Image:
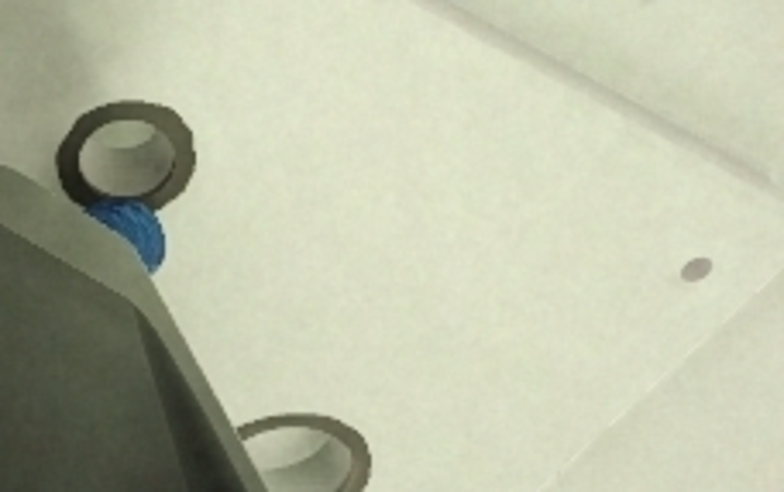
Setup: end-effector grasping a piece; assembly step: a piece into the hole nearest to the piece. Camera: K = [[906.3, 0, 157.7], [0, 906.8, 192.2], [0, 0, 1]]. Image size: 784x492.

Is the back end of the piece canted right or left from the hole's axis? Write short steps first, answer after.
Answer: Leading end at (122, 241)
10 mm back along its center line: (82, 268)
If it were straight, that would be at (128, 315)
The difference has a component of 41.5 px left
At about 12.37 px/mm, that's 41.5 / 12.37 = 3.4 mm
Its back end leans asin(3.4 / 10) = 20° that way, so its leading end points right
Answer: Left
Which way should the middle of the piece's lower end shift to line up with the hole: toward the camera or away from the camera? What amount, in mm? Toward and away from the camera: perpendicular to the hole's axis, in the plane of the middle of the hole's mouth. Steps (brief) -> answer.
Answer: Leading end at (122, 241), hole at (127, 162)
Gap along the axis ≈ 4.5 mm
Pushed straight in, it lands at (119, 213)
Its miss has a component of 50.2 px away from the camera
Scale that way ≈ 8.93 px/mm
Offset = 50.2 / 8.93 = 5.6 mm
Answer: Toward, 5.6 mm
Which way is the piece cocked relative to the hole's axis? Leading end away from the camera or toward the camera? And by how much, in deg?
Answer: Away, 26°
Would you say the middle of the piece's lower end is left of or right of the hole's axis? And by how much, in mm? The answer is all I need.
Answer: Left, 1.2 mm
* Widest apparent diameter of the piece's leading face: 92 px
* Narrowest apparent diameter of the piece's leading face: 85 px
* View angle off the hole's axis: 32°
